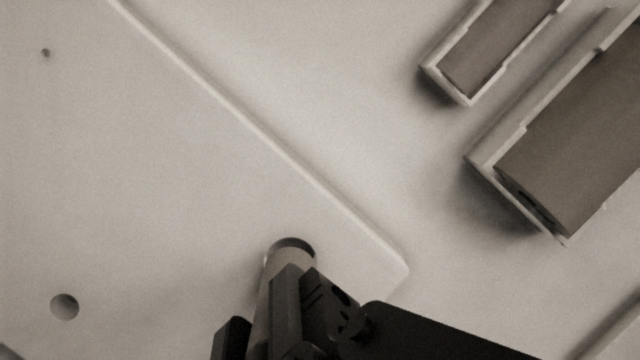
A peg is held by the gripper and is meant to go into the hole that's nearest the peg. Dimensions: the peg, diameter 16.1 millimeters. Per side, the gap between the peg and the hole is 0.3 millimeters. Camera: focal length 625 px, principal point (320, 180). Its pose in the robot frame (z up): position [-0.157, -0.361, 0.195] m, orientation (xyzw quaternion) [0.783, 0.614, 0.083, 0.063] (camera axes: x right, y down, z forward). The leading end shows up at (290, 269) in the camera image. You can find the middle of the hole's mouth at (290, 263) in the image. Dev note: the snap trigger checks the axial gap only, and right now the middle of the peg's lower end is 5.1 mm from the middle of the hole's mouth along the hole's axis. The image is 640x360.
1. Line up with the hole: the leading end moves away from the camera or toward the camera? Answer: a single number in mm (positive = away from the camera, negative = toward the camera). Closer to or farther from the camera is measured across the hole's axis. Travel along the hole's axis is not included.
0
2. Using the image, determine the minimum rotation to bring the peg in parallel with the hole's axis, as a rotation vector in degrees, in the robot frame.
[-6, -7, 0]
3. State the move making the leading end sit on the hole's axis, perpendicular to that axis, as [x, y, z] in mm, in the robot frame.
[-0.3, 0.1, 0.0]
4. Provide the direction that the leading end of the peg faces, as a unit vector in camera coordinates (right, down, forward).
[0.02, -0.34, 0.94]
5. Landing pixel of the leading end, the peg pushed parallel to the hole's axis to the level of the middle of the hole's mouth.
(290, 264)
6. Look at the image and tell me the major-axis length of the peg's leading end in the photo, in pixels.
52 px
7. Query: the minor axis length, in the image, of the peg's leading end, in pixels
46 px
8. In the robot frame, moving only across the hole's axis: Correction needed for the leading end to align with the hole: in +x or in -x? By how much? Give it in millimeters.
0 mm
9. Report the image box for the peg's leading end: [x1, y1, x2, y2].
[264, 246, 316, 292]
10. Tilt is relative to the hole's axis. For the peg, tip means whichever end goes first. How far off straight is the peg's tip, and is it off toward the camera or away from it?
8°, toward the camera
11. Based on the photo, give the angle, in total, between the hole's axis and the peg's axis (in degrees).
9 degrees
